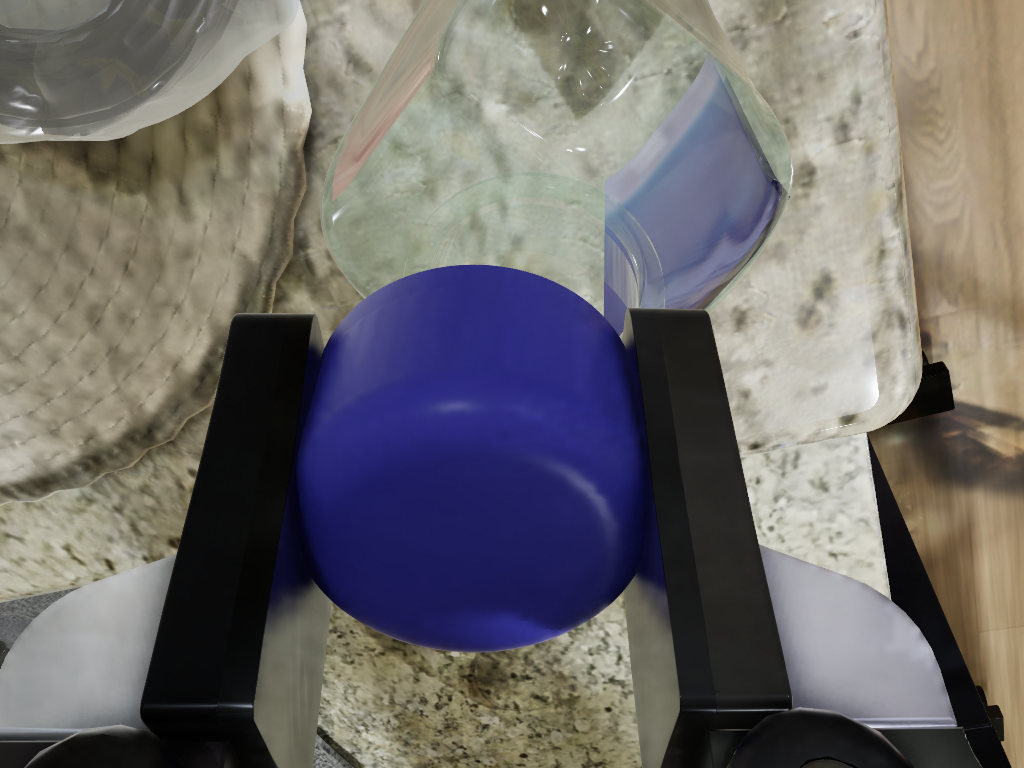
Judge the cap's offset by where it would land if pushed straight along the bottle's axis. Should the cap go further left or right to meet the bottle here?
right

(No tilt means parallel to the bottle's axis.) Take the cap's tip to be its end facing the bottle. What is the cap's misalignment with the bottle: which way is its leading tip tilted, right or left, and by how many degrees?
Left, 7 degrees

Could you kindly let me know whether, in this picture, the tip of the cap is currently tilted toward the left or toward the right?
The tip is tilted toward the left.

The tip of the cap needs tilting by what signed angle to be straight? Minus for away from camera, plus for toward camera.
-3°

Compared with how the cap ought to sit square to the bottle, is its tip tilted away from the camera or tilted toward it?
Toward it
